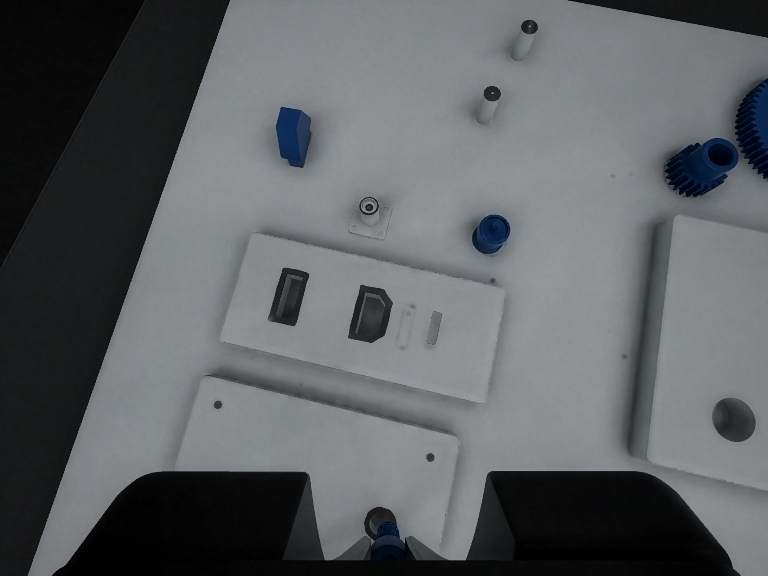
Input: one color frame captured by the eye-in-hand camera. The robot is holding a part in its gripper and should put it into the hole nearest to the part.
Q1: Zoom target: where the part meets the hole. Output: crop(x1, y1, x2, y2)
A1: crop(320, 476, 420, 576)
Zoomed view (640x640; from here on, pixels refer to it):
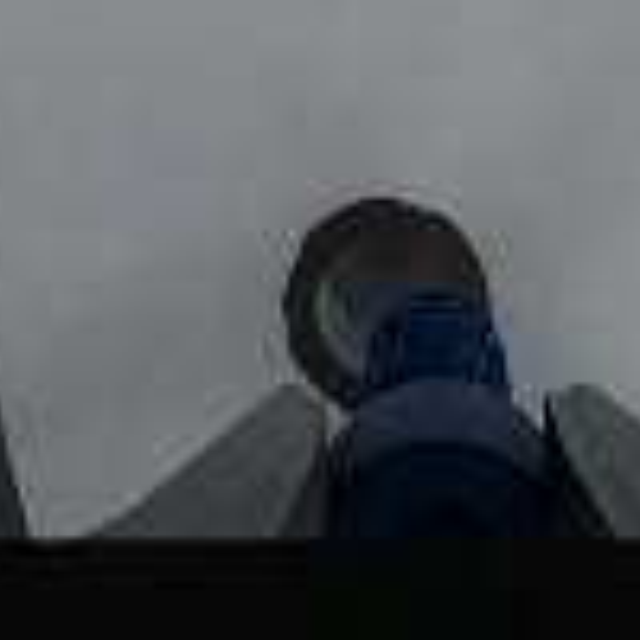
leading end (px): (435, 364)
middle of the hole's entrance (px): (387, 309)
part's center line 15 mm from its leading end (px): (438, 469)
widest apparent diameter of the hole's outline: 155 px
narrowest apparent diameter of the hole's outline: 142 px
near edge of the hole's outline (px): (389, 231)
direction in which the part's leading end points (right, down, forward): [0.00, 0.19, 0.98]
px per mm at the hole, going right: 16.2
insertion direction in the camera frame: [0.01, 0.19, 0.98]
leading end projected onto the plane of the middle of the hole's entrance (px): (435, 306)
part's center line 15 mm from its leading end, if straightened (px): (435, 466)
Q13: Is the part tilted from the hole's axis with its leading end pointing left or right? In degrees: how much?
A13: 1° left
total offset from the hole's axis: 3.0 mm
